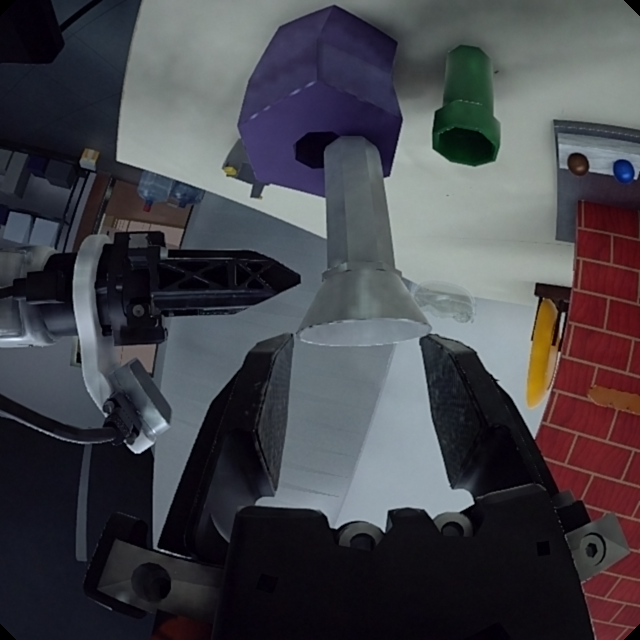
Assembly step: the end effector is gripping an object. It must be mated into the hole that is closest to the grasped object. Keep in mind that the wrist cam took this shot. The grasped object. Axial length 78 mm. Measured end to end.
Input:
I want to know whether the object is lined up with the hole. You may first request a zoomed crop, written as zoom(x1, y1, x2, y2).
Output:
zoom(180, 120, 470, 410)
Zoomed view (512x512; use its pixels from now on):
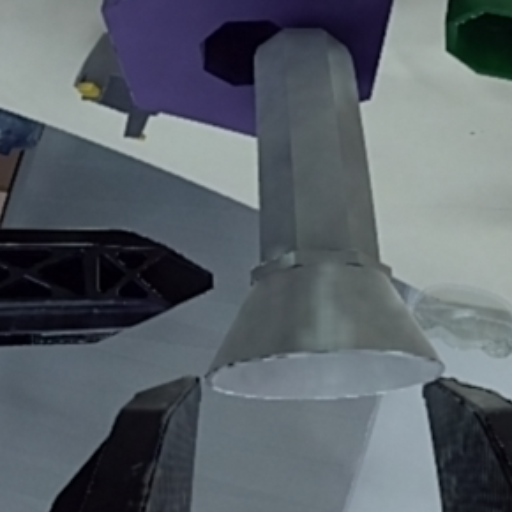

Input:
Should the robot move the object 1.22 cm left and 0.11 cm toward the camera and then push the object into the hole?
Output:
Yes. It's already straight, so go ahead.

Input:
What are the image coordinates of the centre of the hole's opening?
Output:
[249, 55]

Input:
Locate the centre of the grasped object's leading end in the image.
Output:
[301, 57]

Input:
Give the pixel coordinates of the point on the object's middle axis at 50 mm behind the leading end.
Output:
[316, 239]

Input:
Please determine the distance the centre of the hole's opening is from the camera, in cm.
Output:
13.5 cm

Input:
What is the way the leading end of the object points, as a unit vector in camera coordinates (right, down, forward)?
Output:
[-0.01, -0.97, 0.24]

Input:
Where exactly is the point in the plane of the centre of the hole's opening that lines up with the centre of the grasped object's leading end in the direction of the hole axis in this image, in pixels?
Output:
[301, 56]
